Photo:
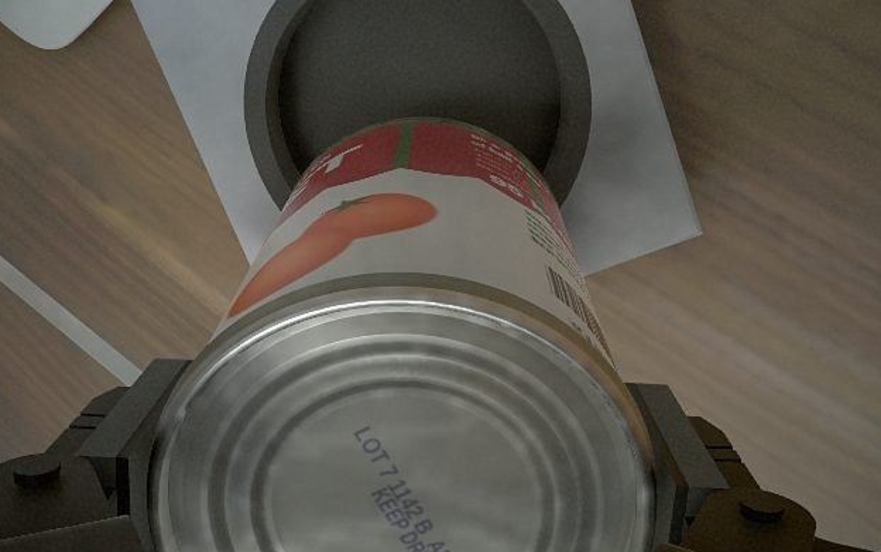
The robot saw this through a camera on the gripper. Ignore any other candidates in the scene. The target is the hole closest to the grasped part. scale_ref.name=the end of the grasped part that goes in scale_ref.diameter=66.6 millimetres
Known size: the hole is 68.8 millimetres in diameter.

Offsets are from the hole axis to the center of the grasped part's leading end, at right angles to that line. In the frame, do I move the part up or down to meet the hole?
up
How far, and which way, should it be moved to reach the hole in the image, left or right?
1.0 mm left
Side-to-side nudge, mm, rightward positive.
-1.0 mm
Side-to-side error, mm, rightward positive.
1.0 mm
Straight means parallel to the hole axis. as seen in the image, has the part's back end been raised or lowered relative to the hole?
it's been lowered.
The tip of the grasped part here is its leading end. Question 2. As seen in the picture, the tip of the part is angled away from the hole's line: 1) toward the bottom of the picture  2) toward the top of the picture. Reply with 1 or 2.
2
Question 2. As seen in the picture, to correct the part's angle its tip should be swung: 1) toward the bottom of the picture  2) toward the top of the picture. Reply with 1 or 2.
1
